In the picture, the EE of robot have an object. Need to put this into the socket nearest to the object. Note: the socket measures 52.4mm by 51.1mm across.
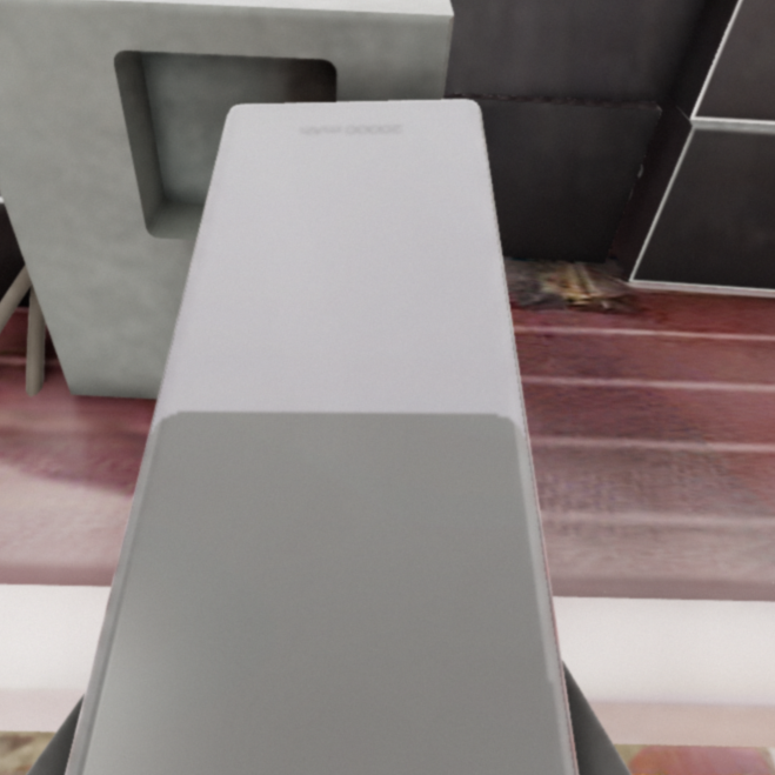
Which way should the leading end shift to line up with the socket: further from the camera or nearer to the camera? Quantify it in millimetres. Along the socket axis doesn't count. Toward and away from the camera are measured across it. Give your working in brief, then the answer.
Leading end at (357, 191), socket at (232, 157)
Gap along the axis ≈ 19.5 mm
Pushed straight in, it lands at (359, 154)
Its miss has a component of 34.9 px nearer to the camera
Scale that way ≈ 3.62 px/mm
Offset = 34.9 / 3.62 = 9.6 mm
Final answer: 9.6 mm further
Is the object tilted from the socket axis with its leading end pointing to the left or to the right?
left
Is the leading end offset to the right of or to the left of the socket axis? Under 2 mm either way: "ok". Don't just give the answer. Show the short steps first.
Leading end at (357, 191), socket at (232, 157)
Gap along the axis ≈ 19.5 mm
Pushed straight in, it lands at (359, 154)
Its miss has a component of 122.6 px to the right
Scale that way ≈ 3.96 px/mm
Offset = 122.6 / 3.96 = 31.0 mm
Final answer: right
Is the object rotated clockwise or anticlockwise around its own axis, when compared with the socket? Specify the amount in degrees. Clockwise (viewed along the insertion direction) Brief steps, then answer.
Across its leading end, its midline runs from (249, 193) to (466, 190)
Matched to the socket, that would run from (248, 187) to (465, 196)
So it's rolled about 4° anticlockwise
Final answer: 4° anticlockwise
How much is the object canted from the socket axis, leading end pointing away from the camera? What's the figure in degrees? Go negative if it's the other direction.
-12
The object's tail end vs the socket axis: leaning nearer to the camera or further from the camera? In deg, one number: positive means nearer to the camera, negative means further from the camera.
-12
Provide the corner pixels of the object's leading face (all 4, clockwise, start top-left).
(229, 100), (478, 94), (457, 264), (264, 265)
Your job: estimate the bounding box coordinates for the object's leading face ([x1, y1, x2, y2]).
[229, 94, 478, 265]
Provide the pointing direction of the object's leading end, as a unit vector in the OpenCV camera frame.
[0.04, -0.80, 0.60]
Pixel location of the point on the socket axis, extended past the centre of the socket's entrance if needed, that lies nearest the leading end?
(218, 195)
